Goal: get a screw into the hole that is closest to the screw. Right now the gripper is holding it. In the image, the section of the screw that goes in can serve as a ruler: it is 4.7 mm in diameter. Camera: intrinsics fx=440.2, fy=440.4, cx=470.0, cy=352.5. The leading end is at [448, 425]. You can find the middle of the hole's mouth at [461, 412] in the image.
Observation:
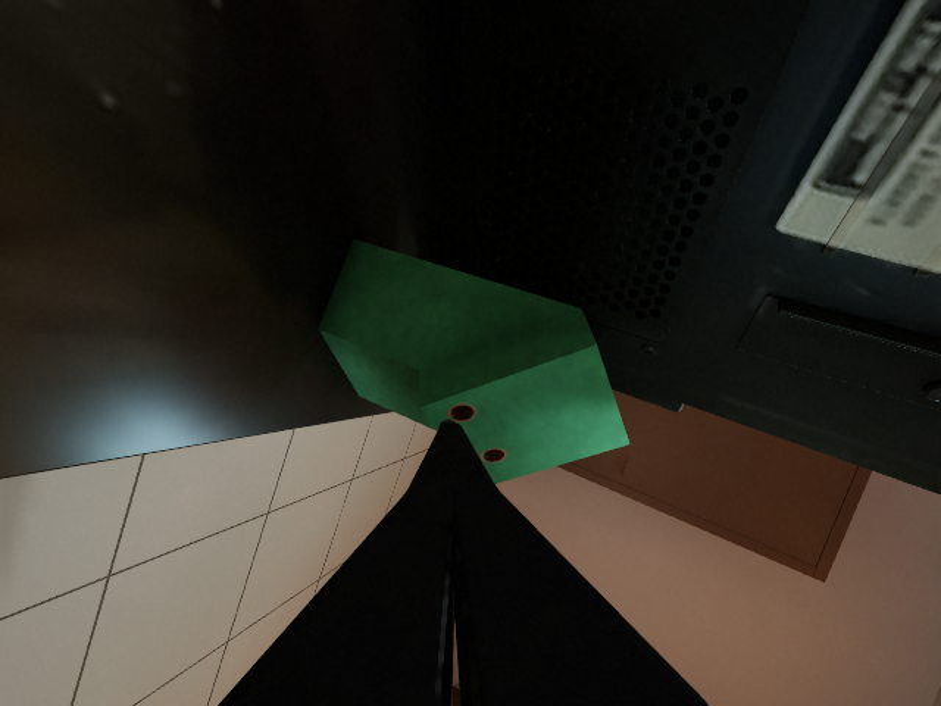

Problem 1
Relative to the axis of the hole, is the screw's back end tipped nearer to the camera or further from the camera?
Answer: nearer
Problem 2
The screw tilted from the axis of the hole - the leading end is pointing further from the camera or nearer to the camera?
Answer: further
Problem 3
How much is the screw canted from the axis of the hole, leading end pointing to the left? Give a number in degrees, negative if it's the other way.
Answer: -0.5
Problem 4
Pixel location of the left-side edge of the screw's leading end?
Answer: [439, 426]
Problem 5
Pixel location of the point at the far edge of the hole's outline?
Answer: [462, 420]
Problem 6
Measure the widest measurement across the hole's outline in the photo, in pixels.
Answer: 24 px
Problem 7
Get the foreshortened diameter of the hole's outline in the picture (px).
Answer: 15 px
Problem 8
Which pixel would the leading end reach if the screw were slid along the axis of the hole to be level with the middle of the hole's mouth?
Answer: [447, 418]
